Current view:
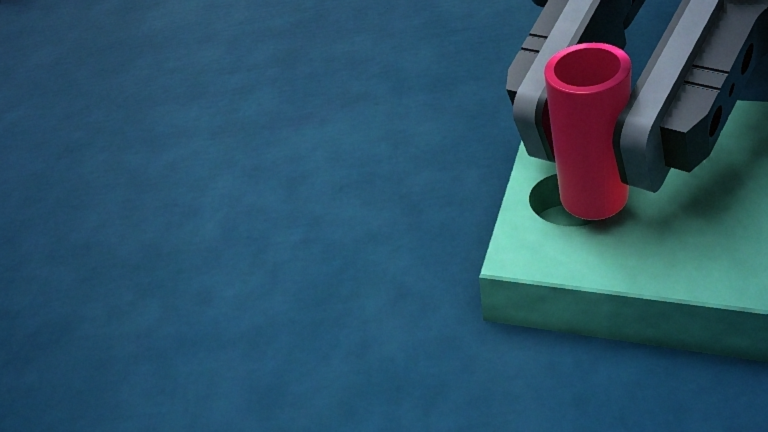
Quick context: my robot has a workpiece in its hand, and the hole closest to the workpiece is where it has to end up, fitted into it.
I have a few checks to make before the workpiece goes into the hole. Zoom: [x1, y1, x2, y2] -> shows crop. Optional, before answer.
[380, 20, 700, 340]
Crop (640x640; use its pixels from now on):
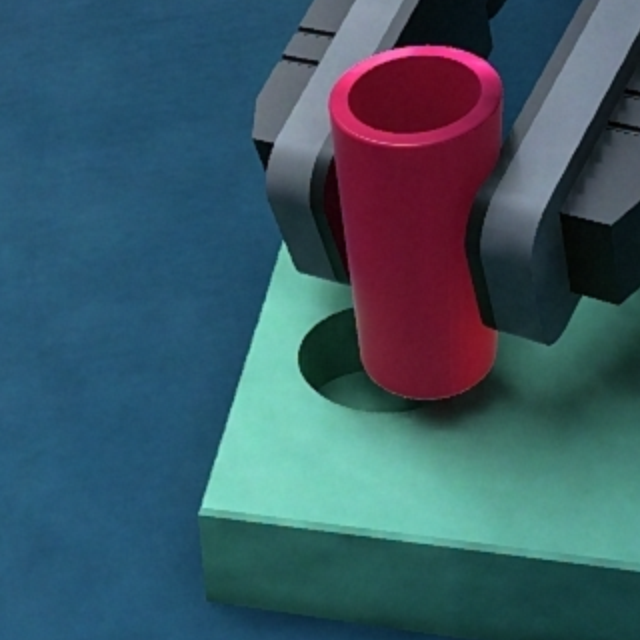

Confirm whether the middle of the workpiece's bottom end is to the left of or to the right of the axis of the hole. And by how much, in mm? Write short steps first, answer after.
Leading end at (428, 356), hole at (382, 356)
Gap along the axis ≈ 4.4 mm
Pushed straight in, it lands at (426, 385)
Its miss has a component of 44.8 px to the right
Scale that way ≈ 9.04 px/mm
Offset = 44.8 / 9.04 = 5.0 mm
So: 5.0 mm right

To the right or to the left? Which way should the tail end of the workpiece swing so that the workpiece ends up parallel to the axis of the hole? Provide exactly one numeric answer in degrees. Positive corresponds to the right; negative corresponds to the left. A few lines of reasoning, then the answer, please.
Leading end at (428, 356)
30 mm back along its center line: (416, 140)
If it were straight, that would be at (438, 123)
The difference has a component of 21.8 px to the left
At about 10.6 px/mm, that's 21.8 / 10.6 = 2.1 mm
Its tail end leans asin(2.1 / 30) = 4° that way, so its leading end points to the right
So: 4

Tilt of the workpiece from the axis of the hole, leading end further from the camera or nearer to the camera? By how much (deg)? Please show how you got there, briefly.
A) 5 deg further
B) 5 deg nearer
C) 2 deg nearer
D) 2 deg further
Leading end at (428, 356)
30 mm back along its center line: (416, 140)
If it were straight, that would be at (438, 123)
The difference has a component of 14.3 px nearer to the camera
At about 5.58 px/mm, that's 14.3 / 5.58 = 2.6 mm
Its tail end leans asin(2.6 / 30) = 5° that way, so its leading end points further from the camera
So: A

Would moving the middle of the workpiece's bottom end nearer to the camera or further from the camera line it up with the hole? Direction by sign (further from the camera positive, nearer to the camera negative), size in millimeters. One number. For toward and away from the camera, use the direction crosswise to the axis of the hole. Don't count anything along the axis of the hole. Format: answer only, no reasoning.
4.9

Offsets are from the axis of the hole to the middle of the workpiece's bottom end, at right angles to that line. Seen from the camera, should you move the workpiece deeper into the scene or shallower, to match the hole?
Deeper

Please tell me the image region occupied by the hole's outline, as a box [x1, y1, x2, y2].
[297, 303, 469, 413]

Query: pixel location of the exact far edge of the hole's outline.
(385, 303)

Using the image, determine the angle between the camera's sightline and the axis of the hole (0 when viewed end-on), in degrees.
49

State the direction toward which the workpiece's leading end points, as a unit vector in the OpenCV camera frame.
[0.23, 0.69, 0.69]

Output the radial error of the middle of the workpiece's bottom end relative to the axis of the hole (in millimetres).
7.0
